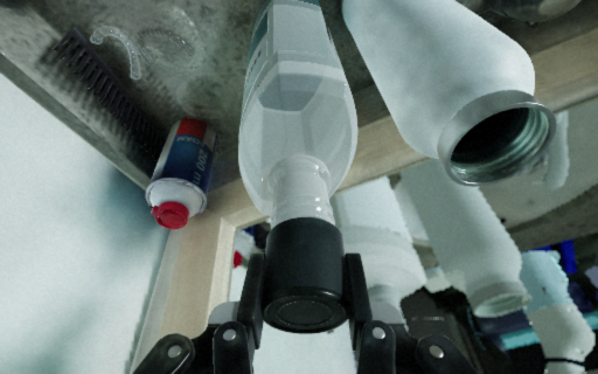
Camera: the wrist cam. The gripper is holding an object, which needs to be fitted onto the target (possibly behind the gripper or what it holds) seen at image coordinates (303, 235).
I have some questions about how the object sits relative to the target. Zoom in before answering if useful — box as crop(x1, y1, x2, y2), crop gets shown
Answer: crop(240, 190, 410, 360)
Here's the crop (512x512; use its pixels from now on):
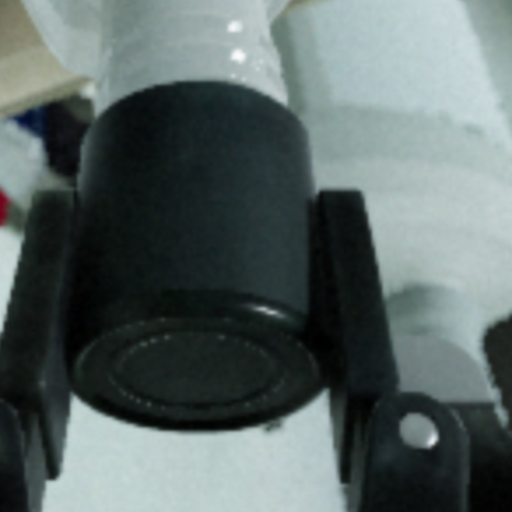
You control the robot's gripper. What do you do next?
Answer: Tilt the object's back end 5° right and 3° away from the camera, pivoting on its leading end. Then guide it straight on.
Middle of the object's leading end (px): [196, 155]
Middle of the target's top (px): [192, 134]
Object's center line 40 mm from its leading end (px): [195, 373]
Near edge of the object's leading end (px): [190, 77]
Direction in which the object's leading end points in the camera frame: [0.02, -0.67, 0.74]
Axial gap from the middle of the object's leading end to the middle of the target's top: 5.3 mm
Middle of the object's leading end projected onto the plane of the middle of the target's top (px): [194, 131]
